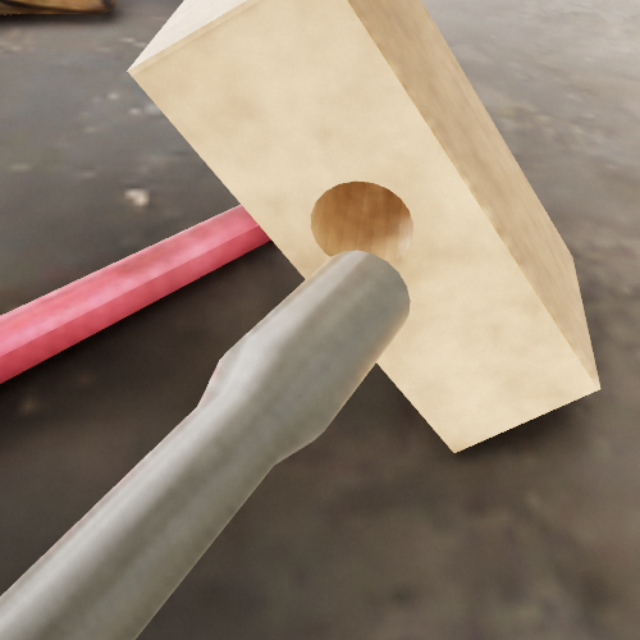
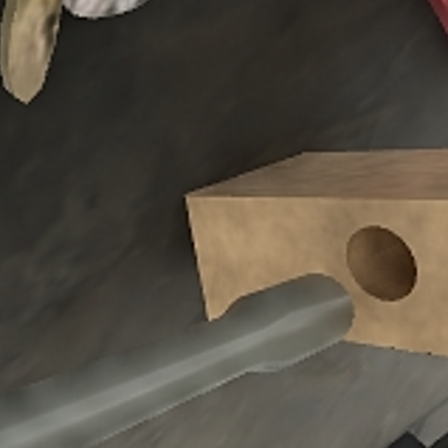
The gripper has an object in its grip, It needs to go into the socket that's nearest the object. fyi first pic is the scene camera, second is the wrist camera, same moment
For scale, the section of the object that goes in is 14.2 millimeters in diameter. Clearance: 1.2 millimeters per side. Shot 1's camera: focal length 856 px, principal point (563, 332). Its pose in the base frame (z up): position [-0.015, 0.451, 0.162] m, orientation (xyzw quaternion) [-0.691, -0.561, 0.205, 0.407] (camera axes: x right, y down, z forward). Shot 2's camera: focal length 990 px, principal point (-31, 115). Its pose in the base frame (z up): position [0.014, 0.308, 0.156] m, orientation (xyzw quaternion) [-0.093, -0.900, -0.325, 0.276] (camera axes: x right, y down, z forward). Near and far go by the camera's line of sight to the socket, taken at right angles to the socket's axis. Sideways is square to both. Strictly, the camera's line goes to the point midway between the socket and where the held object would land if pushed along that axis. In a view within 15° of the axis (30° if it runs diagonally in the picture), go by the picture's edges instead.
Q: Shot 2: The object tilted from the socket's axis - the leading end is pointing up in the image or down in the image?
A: down

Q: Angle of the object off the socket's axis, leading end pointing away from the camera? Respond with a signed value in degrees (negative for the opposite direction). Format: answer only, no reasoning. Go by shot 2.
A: 18.9

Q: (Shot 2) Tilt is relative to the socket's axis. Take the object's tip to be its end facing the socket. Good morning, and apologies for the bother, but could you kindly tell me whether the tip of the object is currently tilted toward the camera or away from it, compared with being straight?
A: Away
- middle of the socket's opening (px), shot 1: (362, 226)
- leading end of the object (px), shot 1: (362, 296)
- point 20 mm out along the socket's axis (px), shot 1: (351, 294)
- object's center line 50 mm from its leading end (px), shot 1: (163, 517)
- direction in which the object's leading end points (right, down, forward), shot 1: [0.17, -0.45, 0.88]
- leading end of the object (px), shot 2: (318, 308)
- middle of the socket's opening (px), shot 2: (380, 263)
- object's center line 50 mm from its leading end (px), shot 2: (202, 356)
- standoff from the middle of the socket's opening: 2.3 cm
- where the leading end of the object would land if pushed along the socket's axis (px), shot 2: (385, 275)
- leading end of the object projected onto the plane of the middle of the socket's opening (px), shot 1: (373, 216)

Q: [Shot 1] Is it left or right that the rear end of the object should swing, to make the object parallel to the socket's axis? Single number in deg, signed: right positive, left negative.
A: 17.9

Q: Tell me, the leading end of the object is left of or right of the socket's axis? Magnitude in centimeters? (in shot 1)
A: right, 0.2 cm

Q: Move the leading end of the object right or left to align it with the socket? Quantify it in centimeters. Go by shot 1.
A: left, 0.2 cm
